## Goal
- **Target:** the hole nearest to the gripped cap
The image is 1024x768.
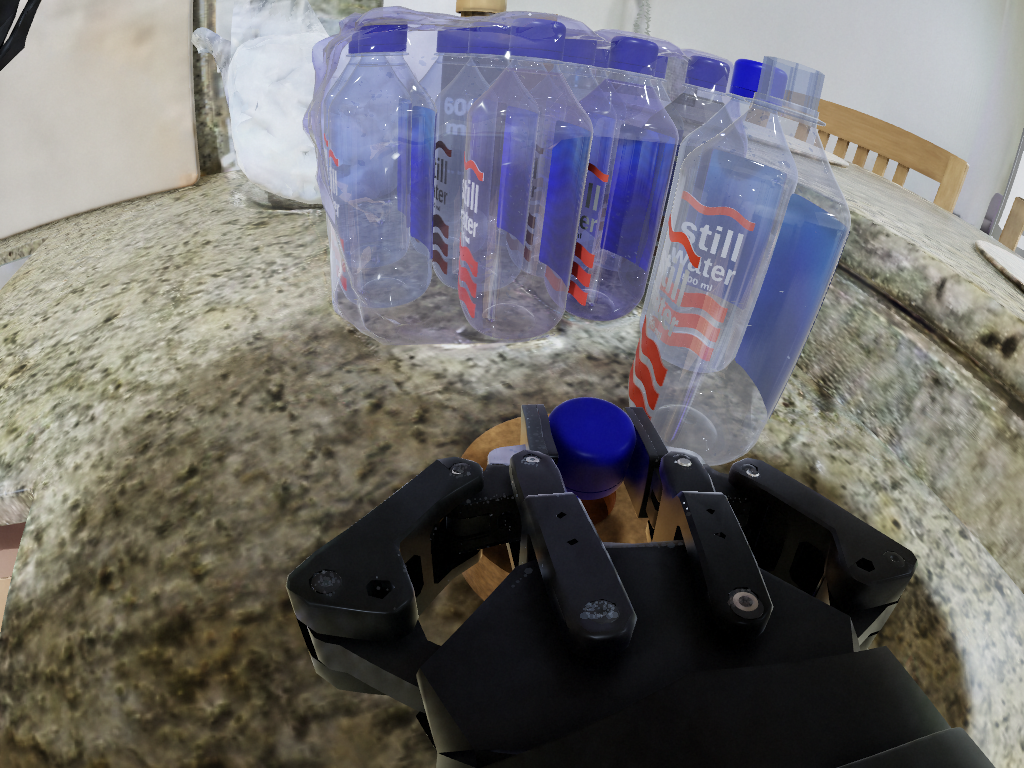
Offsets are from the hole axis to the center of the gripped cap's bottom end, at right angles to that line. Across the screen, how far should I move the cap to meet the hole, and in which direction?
2.8 mm to the left

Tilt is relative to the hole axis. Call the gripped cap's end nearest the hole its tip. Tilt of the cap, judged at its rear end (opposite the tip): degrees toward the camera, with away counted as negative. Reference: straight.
2.8°

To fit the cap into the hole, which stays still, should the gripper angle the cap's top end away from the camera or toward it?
Angle the top end 2.8 degrees away from the camera.

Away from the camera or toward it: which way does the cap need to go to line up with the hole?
toward

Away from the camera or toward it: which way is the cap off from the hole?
away
